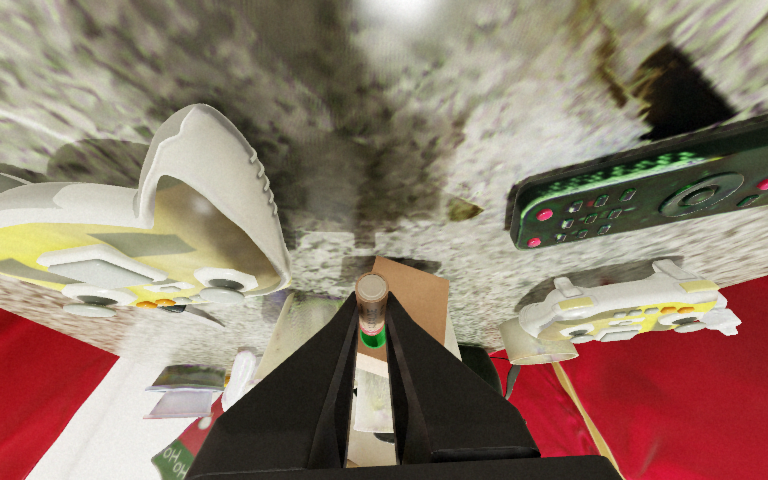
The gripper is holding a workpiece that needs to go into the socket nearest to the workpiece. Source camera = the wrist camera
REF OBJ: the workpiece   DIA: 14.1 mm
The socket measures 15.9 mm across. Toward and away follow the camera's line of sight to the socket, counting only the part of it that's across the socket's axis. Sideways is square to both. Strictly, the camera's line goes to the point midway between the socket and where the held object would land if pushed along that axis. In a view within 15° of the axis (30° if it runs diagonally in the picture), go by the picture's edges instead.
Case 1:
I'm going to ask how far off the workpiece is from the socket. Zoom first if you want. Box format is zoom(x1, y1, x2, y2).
zoom(330, 280, 430, 380)
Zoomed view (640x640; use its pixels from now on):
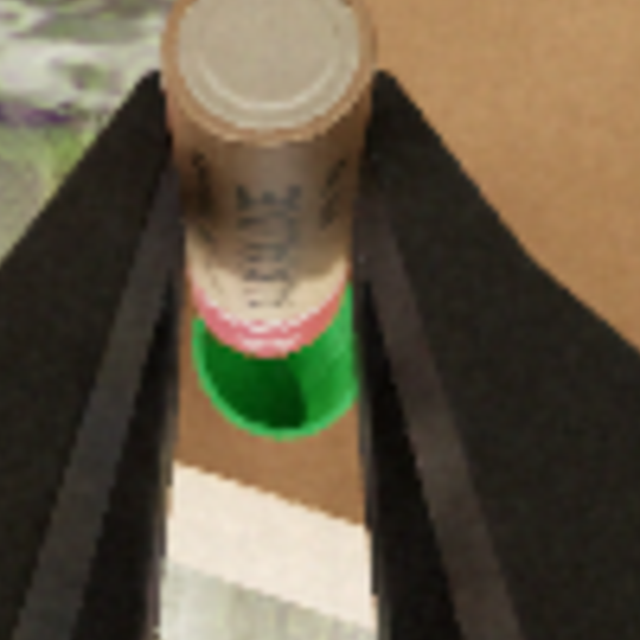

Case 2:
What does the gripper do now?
Swing the workpiece's back end 8 deg right and 5 deg away from the camera, pivoting on its leading end. Move the workpiece 4.0 mm right. Then slide it straight in.
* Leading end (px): [268, 281]
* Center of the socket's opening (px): [282, 341]
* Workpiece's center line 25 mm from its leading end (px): [268, 182]
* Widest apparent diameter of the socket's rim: 171 px
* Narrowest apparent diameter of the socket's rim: 159 px
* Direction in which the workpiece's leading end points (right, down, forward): [-0.04, 0.61, 0.79]
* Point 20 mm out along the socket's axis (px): [322, 277]
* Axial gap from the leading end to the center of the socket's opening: 10.5 mm
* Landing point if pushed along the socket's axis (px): [251, 313]
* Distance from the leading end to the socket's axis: 4.0 mm
